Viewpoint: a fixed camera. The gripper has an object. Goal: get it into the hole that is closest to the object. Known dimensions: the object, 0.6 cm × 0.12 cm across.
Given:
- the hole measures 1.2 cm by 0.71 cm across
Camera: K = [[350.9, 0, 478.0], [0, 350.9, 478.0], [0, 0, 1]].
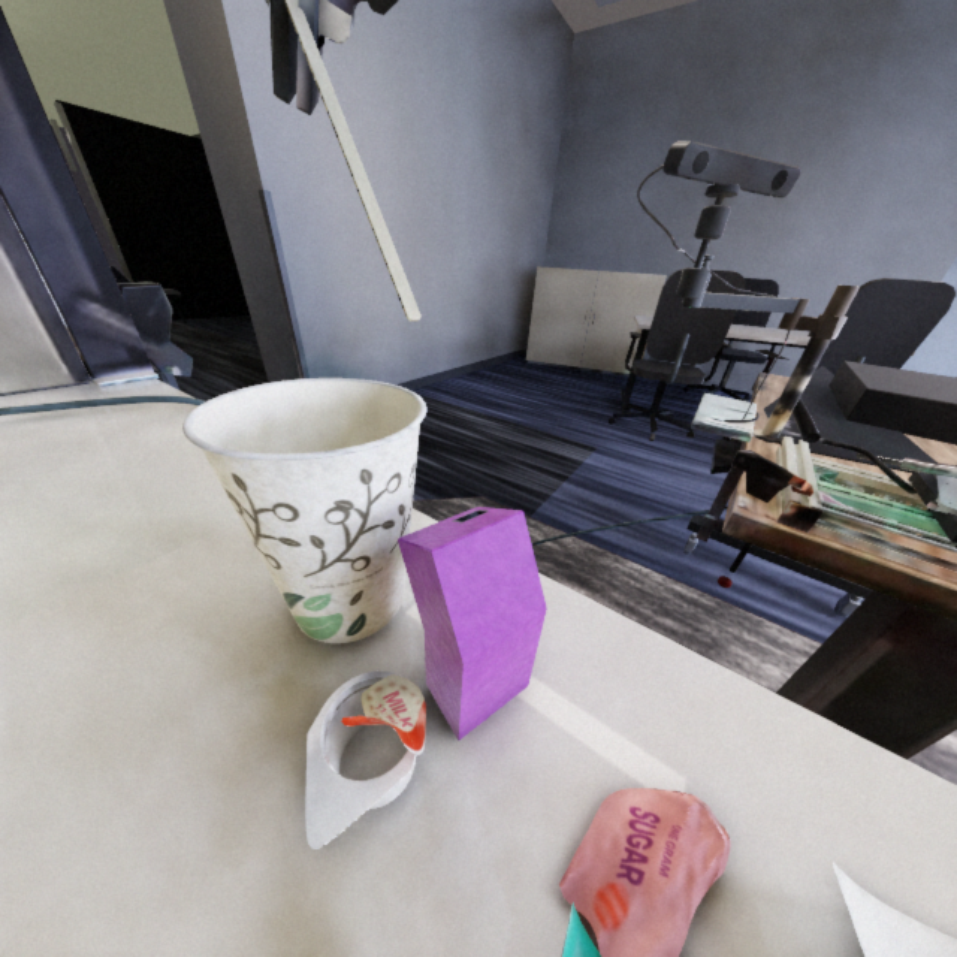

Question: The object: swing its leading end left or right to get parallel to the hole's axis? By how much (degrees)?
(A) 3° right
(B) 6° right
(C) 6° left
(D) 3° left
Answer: C
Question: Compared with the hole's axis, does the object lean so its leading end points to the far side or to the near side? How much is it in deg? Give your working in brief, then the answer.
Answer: If it were straight, the object would be seen about 108° from end-on
It's seen about 117° from end-on
Its back end leans 117 - 108 = 9° to the far side, so its leading end points to the near side
=> 9° to the near side
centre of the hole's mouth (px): (470, 516)
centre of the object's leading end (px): (415, 320)
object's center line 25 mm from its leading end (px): (391, 260)
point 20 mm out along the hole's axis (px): (458, 469)
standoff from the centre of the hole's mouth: 79.0 mm
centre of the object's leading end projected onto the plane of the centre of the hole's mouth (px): (467, 517)
